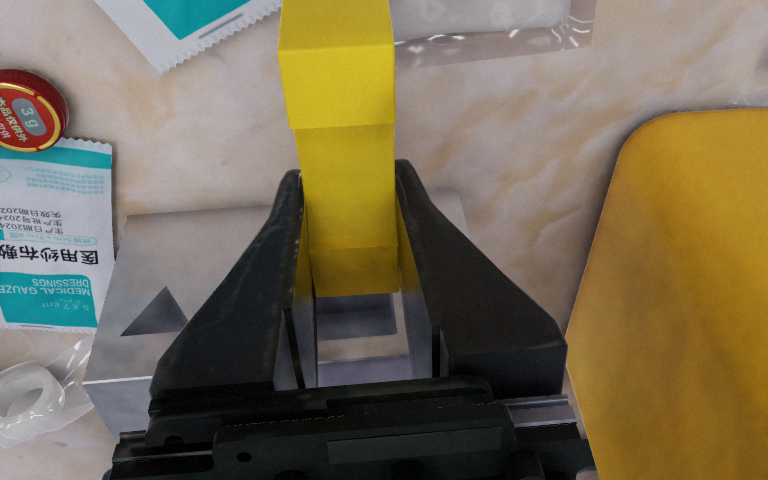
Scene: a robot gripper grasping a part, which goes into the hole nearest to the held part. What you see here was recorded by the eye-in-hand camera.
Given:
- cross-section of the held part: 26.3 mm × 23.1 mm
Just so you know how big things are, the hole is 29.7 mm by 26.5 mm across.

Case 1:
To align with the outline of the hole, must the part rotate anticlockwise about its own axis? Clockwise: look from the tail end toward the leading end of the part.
Yes
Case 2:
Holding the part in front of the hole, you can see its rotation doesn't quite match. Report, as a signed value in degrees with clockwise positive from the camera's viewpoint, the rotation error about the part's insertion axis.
+2 degrees
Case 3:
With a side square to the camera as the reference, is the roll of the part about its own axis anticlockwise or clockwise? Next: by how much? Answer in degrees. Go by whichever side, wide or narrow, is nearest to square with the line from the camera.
2° clockwise
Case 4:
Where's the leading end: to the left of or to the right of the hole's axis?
Right
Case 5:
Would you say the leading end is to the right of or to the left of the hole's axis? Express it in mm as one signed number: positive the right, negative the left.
+2.5
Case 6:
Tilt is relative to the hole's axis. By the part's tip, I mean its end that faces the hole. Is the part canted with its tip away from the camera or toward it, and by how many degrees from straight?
Tip away from the camera, 2°
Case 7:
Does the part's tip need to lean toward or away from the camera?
It needs to lean toward the camera.
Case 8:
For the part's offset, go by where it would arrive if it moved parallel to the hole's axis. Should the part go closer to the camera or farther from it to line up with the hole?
Farther
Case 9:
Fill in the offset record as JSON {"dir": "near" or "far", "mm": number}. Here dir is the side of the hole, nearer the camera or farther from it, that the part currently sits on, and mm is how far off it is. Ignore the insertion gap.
{"dir": "near", "mm": 5.8}
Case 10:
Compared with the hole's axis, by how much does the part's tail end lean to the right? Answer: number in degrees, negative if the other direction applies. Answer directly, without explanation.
0
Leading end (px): (356, 261)
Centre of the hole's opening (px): (351, 300)
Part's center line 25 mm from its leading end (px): (350, 197)
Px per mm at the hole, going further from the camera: 2.4
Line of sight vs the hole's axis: 41°
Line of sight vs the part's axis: 42°
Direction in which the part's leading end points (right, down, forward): [0.03, 0.69, 0.72]
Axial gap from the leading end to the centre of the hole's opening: 24.0 mm
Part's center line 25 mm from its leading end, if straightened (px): (351, 195)
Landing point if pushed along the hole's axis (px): (360, 314)
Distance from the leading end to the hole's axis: 6.3 mm
